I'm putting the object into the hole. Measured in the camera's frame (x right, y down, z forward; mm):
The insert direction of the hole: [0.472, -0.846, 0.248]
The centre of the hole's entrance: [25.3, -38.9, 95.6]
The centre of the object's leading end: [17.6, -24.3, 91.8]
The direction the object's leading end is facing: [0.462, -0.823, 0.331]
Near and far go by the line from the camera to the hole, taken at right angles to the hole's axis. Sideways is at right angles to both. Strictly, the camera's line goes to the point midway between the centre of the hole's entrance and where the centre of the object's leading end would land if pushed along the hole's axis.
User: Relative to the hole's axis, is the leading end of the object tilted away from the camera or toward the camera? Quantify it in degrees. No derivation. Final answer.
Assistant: 5° away

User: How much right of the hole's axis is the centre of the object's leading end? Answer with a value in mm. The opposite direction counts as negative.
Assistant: 0.4

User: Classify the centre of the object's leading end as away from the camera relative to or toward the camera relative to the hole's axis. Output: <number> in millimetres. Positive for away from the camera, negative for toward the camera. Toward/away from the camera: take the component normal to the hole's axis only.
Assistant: 0.5
